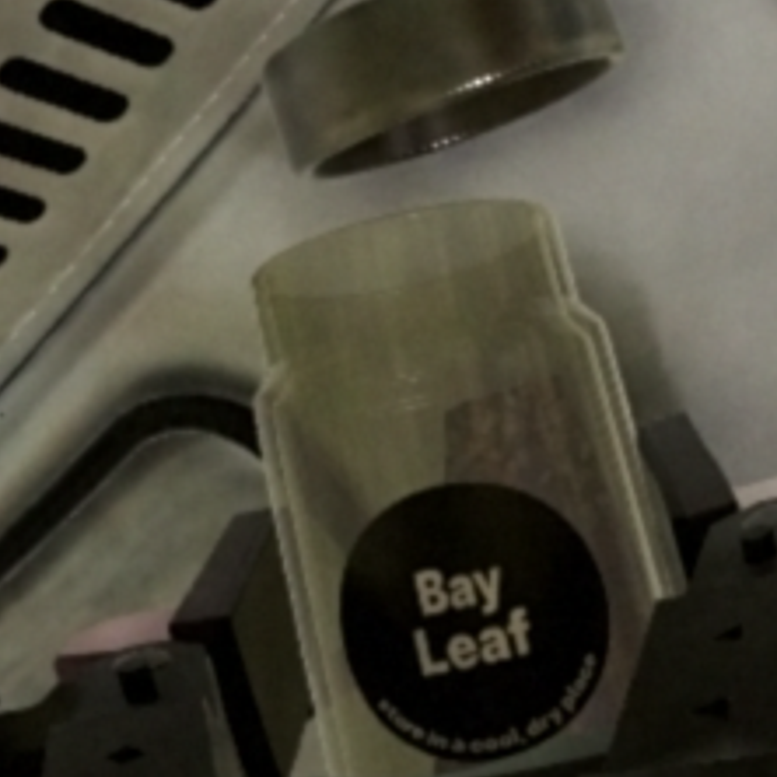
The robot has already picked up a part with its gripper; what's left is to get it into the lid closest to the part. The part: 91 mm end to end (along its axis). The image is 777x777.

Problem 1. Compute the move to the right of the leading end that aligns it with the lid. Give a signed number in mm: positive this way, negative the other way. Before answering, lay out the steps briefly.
Leading end at [402, 253], lid at [463, 121]
Gap along the axis ≈ 12.5 mm
Pushed straight in, it lands at [368, 159]
Its miss has a component of 102.3 px to the left
Scale that way ≈ 8.17 px/mm
Offset = 102.3 / 8.17 = 12.5 mm
So: 12.5
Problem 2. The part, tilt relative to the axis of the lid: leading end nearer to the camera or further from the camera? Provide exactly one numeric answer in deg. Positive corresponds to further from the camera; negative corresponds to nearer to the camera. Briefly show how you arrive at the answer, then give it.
If it were straight, the part would be seen about 87° from end-on
It's seen about 76° from end-on
Its back end leans 87 - 76 = 11° nearer to the camera, so its leading end points further from the camera
So: 11
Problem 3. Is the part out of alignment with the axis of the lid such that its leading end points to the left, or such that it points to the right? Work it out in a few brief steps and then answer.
Leading end at [402, 253]
50 mm back along its center line: [498, 650]
If it were straight, that would be at [540, 623]
The difference has a component of 43.6 px to the left
At about 8.66 px/mm, that's 43.6 / 8.66 = 5.0 mm
Its back end leans asin(5.0 / 50) = 6° that way, so its leading end points to the right
So: right
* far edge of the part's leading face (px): [416, 285]
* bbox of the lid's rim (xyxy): [312, 59, 611, 176]
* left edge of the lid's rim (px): [313, 176]
